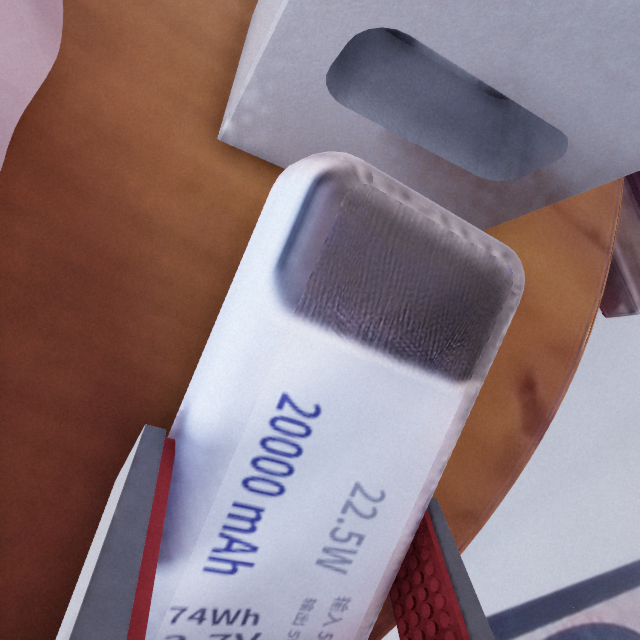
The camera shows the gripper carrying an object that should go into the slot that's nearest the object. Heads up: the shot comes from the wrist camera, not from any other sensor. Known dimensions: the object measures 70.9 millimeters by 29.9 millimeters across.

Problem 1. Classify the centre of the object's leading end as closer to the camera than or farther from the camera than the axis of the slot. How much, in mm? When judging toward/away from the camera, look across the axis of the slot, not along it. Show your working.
Leading end at (419, 204), slot at (449, 118)
Gap along the axis ≈ 29.8 mm
Pushed straight in, it lands at (436, 104)
Its miss has a component of 12.9 px closer to the camera
Scale that way ≈ 2.52 px/mm
Offset = 12.9 / 2.52 = 5.1 mm
Final answer: 5.1 mm closer
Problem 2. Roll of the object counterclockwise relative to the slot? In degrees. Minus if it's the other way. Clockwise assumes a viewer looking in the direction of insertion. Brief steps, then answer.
Across its leading end, its midline runs from (324, 148) to (498, 249)
Matched to the slot, that would run from (323, 149) to (499, 250)
So it's rolled about 1° clockwise
Final answer: -1
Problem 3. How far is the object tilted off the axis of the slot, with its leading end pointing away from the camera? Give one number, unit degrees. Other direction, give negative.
-13
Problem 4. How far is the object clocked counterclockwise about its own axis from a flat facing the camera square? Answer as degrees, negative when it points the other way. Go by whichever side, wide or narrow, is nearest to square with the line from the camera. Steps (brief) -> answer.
Across its leading end, its midline runs from (324, 148) to (498, 249)
Square to the camera, that would run from (317, 163) to (527, 247)
So it's rolled about 29° clockwise
Final answer: -29
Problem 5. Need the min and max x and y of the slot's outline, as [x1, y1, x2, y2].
[327, 30, 567, 180]
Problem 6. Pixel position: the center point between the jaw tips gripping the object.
(289, 473)
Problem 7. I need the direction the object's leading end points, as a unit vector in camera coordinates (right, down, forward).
[0.39, -0.92, -0.05]
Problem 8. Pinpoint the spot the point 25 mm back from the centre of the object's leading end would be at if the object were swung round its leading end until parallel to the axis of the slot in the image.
(404, 296)
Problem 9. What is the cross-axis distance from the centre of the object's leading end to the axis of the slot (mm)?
6.5
